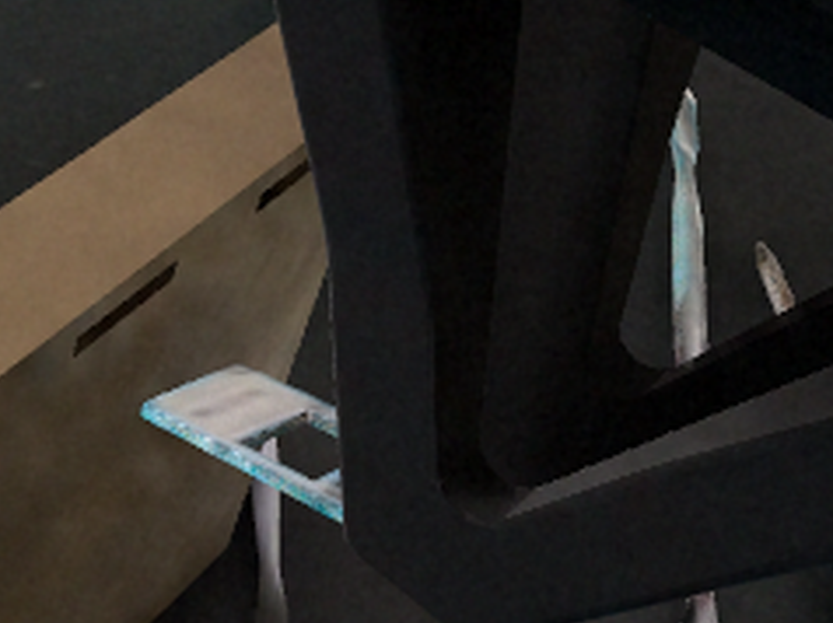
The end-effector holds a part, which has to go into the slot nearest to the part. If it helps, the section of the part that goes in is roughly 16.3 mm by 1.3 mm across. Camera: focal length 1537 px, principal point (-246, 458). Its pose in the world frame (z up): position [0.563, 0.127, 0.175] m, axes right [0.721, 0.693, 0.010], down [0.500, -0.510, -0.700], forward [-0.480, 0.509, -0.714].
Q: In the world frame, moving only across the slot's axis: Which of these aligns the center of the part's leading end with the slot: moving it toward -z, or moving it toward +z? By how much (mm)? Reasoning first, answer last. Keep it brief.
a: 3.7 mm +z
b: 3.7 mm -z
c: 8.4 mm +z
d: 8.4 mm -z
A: Move toward the bottom of the picture ≈ -3.9 mm, along [0.00, -0.67, -0.74]
Move away from the viewer ≈ -8.2 mm, along [0.00, 0.74, -0.67]
z: -3.9 × -0.74 + -8.2 × -0.67 = 8.4 mm
Answer: c
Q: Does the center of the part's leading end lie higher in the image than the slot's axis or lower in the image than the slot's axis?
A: Lower
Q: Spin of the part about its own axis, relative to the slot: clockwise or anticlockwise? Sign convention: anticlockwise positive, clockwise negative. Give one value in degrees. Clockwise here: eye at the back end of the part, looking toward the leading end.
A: -10
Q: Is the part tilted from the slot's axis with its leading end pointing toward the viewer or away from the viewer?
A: Away
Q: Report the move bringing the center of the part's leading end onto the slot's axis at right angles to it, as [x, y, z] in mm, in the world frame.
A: [0.0, -3.5, 8.4]
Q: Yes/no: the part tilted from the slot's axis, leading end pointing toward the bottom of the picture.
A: Yes
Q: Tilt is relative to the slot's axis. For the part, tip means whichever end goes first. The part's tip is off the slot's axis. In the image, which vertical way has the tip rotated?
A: Down
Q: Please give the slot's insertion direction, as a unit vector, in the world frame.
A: [-1.00, 0.00, 0.00]
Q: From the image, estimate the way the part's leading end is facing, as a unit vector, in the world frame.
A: [-0.97, 0.15, -0.19]
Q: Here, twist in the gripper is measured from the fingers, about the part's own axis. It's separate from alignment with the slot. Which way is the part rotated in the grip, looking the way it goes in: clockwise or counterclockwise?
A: clockwise
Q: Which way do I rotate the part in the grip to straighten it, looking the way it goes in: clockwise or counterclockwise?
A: counterclockwise
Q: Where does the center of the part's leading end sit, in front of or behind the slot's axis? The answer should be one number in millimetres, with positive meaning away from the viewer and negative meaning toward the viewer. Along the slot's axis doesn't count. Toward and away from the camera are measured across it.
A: 8.2
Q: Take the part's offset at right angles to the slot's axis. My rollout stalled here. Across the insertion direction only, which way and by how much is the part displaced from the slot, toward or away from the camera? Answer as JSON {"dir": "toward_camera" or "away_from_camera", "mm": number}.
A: {"dir": "away_from_camera", "mm": 8.2}
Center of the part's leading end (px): (188, 386)
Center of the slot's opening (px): (126, 307)
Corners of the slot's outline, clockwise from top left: (77, 338), (178, 258), (172, 279), (72, 359)
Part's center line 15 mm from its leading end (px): (312, 449)
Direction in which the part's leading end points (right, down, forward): [-0.60, -0.43, 0.68]
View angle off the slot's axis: 70°
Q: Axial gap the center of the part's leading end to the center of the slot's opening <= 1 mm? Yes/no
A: No
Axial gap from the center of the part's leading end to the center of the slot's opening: 6.9 mm
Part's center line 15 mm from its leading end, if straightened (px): (320, 460)
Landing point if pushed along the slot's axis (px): (131, 354)
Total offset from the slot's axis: 9.1 mm
